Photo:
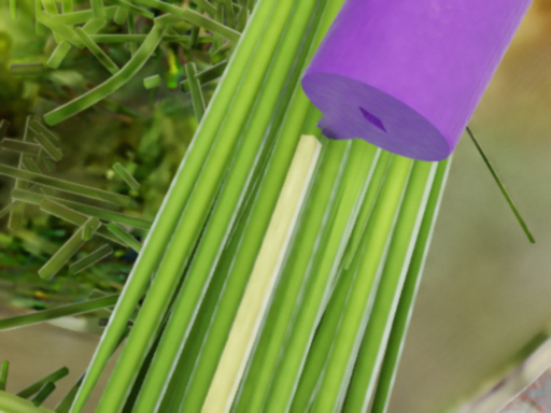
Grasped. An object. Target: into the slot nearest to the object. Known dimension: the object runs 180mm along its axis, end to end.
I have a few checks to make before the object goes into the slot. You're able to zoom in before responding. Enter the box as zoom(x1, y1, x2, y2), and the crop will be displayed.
zoom(160, 30, 460, 330)
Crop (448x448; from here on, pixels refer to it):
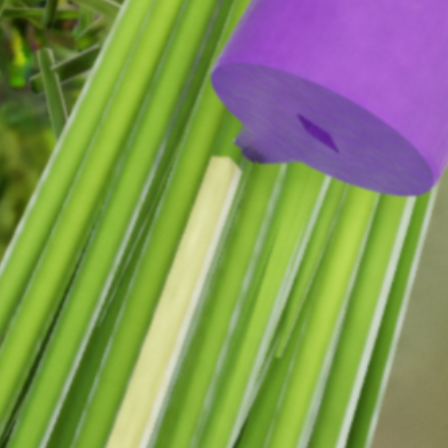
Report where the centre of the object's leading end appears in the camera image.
(229, 157)
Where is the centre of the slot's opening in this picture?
(318, 133)
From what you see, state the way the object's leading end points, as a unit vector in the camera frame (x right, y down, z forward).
[0.36, -0.92, 0.13]
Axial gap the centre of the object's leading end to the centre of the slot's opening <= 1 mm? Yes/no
no
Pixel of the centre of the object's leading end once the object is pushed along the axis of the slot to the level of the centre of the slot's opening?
(252, 116)
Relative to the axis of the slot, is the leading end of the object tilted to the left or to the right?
left
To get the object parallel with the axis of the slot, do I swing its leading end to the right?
yes
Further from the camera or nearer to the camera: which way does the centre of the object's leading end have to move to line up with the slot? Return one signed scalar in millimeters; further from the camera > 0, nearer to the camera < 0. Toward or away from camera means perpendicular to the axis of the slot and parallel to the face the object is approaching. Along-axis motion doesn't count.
-5
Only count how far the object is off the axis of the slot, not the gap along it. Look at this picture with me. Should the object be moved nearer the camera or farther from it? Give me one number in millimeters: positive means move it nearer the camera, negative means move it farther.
+5 mm
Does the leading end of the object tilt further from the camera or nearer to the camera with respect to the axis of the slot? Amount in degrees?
further, 2°
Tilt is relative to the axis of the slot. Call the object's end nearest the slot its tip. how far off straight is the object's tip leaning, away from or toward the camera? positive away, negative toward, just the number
+2°
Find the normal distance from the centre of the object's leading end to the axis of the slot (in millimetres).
9 mm
